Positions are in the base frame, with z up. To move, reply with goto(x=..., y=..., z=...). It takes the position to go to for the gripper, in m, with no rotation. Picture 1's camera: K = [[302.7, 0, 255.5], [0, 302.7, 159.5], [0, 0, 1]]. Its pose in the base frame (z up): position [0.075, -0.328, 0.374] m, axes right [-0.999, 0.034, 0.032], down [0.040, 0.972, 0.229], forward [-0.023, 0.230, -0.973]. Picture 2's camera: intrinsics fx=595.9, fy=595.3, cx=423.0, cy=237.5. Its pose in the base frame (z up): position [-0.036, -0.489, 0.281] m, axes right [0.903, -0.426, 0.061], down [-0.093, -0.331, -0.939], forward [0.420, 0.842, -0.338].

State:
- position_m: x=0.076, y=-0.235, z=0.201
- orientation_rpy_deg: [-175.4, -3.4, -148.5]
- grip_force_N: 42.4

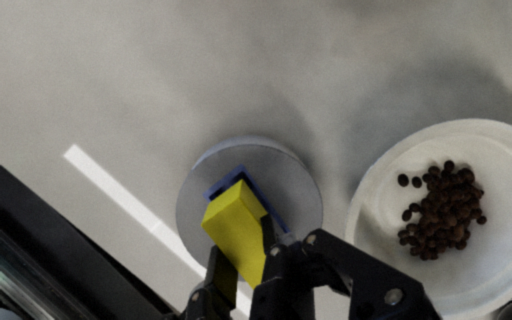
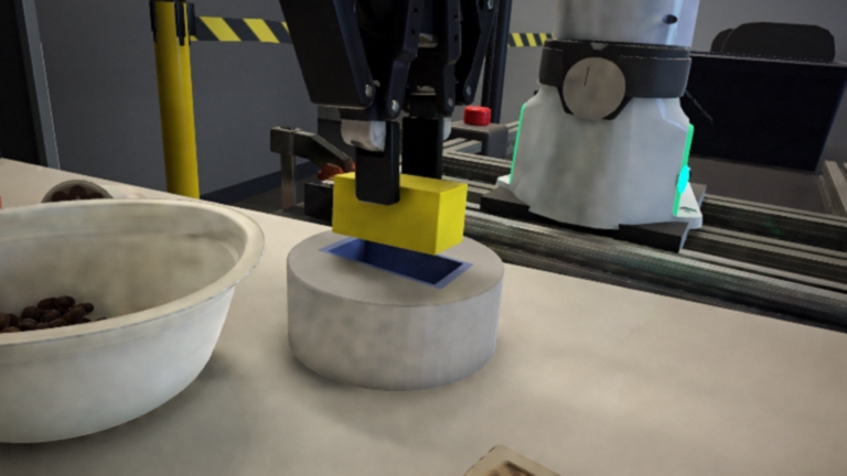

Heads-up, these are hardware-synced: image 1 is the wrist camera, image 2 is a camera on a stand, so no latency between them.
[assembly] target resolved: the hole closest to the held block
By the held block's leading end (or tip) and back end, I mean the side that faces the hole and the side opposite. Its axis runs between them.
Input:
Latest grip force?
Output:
42.4 N
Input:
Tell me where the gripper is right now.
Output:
x=0.076, y=-0.235, z=0.201
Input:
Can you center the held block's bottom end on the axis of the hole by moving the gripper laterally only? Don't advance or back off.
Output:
goto(x=0.076, y=-0.235, z=0.201)
